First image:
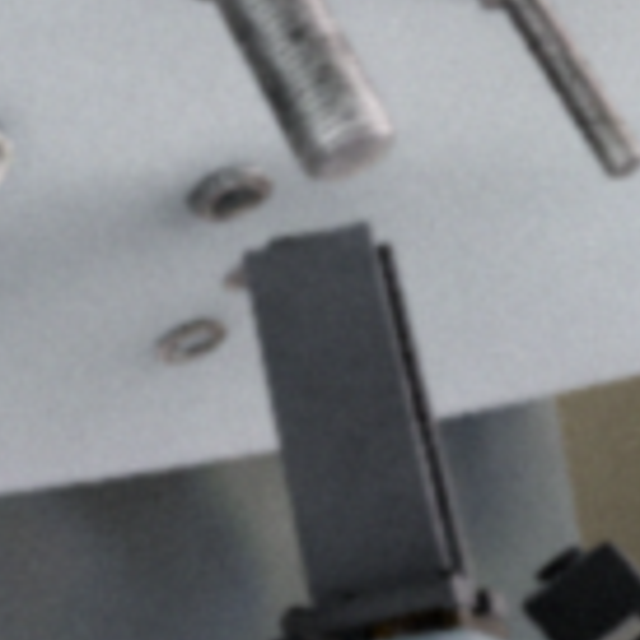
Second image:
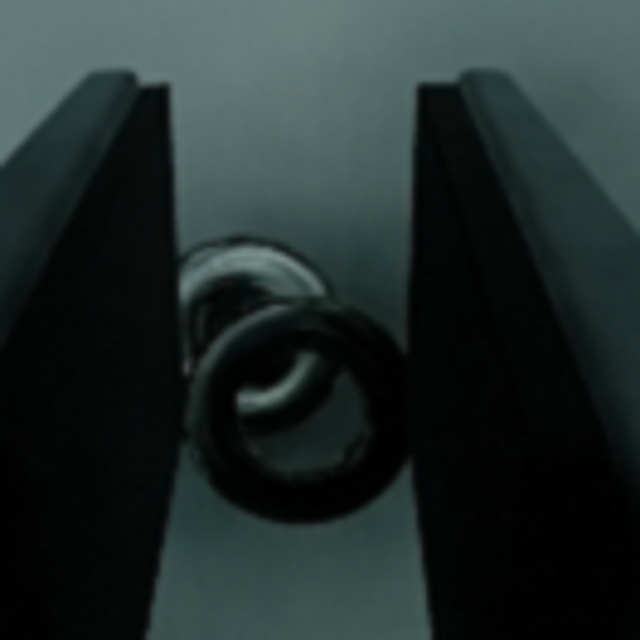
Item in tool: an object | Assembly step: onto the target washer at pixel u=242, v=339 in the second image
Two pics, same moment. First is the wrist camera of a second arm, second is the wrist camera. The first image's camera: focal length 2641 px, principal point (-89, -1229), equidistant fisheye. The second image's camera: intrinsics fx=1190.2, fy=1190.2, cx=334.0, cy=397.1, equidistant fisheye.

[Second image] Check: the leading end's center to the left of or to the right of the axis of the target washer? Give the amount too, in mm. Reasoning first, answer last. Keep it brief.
Leading end at (300, 408), target washer at (242, 339)
Gap along the axis ≈ 14.5 mm
Pushed straight on, it lands at (329, 369)
Its miss has a component of 87.3 px to the right
Scale that way ≈ 10.26 px/mm
Offset = 87.3 / 10.26 = 8.5 mm
Final answer: 8.5 mm right

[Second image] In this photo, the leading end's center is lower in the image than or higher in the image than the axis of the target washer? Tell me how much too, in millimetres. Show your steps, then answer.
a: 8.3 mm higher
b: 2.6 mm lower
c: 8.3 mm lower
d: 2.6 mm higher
Leading end at (300, 408), target washer at (242, 339)
Gap along the axis ≈ 14.5 mm
Pushed straight on, it lands at (329, 369)
Its miss has a component of 26.9 px toward the bottom of the picture
Scale that way ≈ 10.23 px/mm
Offset = 26.9 / 10.23 = 2.6 mm
Final answer: b

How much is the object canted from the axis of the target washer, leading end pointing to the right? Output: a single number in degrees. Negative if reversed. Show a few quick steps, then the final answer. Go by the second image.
Leading end at (300, 408)
10 mm back along its center line: (297, 443)
If it were straight, that would be at (274, 442)
The difference has a component of 22.9 px to the right
At about 12.99 px/mm, that's 22.9 / 12.99 = 1.8 mm
Its back end leans asin(1.8 / 10) = 10° that way, so its leading end points to the left
Final answer: -10
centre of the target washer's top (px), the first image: (235, 200)
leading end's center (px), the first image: (259, 265)
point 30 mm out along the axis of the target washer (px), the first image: (285, 300)
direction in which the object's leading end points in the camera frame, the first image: [-0.37, -0.56, 0.74]
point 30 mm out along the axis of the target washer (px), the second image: (143, 422)
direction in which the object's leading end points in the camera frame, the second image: [-0.01, -0.25, 0.97]
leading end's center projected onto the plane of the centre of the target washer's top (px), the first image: (236, 217)
